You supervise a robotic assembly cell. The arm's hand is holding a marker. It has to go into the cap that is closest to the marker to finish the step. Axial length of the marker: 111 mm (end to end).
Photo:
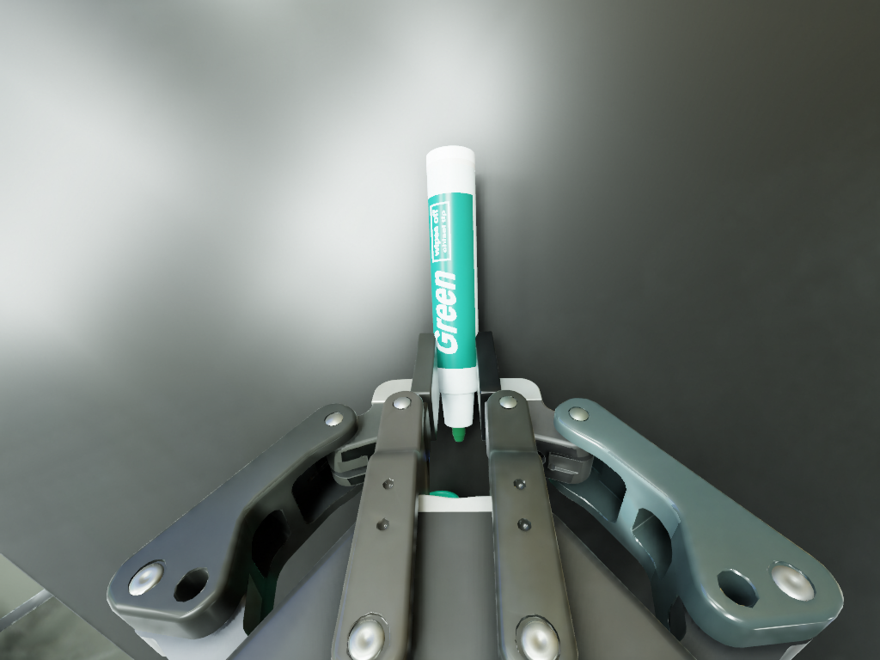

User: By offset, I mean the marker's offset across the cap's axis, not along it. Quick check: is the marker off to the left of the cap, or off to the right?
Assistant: It's off to the right.
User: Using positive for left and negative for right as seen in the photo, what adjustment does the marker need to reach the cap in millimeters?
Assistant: +9 mm
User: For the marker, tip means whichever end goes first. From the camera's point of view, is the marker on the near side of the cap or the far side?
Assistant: The near side.
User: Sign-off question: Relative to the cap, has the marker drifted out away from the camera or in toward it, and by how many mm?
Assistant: In toward the camera, 3 mm
